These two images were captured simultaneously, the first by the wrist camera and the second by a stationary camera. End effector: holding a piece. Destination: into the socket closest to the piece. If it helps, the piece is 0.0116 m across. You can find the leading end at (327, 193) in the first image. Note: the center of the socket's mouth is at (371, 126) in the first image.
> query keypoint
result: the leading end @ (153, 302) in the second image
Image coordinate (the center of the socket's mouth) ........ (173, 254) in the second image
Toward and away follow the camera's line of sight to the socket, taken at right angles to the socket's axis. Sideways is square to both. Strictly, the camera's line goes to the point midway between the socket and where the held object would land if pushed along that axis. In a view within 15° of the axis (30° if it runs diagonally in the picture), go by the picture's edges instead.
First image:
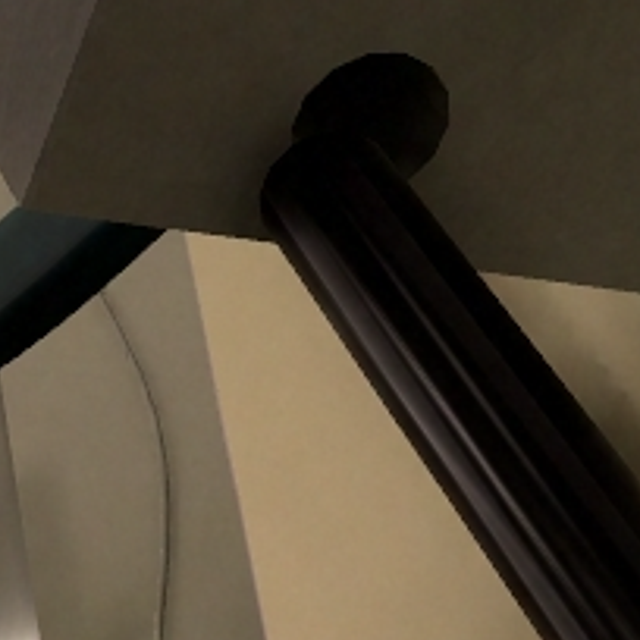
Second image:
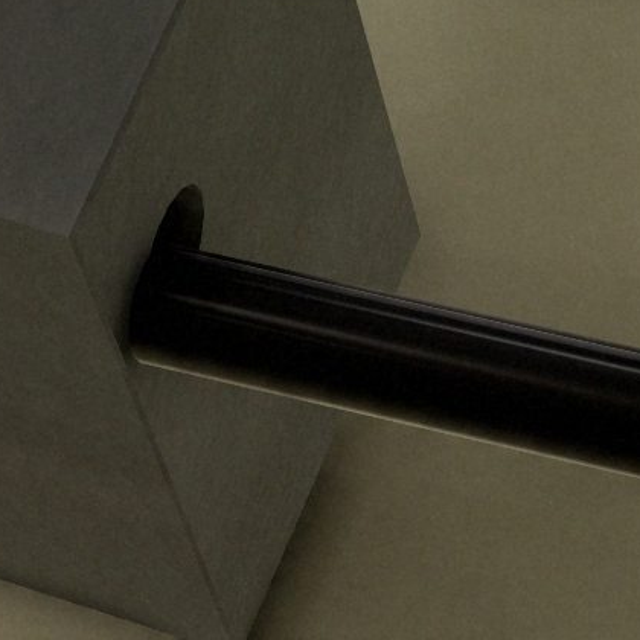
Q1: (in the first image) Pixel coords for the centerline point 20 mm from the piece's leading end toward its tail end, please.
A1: (422, 324)
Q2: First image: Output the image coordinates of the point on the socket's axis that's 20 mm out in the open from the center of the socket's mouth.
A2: (478, 265)
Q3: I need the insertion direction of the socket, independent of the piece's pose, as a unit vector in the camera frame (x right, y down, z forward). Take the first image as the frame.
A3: [-0.52, -0.61, 0.59]
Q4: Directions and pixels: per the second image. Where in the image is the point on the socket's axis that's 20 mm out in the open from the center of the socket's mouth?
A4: (367, 311)
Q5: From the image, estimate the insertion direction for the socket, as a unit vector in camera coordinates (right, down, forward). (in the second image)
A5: [-0.91, -0.27, 0.31]
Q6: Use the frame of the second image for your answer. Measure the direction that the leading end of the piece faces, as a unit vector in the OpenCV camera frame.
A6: [-0.92, -0.20, 0.34]
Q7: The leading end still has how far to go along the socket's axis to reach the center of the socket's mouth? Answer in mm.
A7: 0.9 mm
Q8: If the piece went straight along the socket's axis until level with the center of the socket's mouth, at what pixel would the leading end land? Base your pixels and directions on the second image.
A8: (145, 300)
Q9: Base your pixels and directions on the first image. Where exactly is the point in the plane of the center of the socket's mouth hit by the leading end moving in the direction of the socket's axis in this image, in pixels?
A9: (323, 187)
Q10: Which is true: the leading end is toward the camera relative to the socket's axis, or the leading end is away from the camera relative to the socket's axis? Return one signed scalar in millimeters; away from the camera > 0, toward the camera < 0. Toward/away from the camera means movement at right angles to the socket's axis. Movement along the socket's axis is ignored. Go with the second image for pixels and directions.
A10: -4.2
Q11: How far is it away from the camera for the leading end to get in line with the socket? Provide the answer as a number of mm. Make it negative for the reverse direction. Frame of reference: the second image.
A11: 4.2
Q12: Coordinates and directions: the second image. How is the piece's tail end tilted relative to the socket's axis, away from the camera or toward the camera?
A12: toward
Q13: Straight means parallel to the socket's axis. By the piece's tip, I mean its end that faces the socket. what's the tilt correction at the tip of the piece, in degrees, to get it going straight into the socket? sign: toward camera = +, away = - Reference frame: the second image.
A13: +2°
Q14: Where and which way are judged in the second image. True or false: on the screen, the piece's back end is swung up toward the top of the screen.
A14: True
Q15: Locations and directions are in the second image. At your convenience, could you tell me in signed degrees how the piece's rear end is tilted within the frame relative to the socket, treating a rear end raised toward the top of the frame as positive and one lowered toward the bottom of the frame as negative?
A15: +4°
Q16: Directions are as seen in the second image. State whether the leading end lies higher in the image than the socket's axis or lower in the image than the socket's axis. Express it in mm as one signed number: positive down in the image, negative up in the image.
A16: 5.0
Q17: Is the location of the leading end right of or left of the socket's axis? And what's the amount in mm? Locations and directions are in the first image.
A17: 6.1 mm left
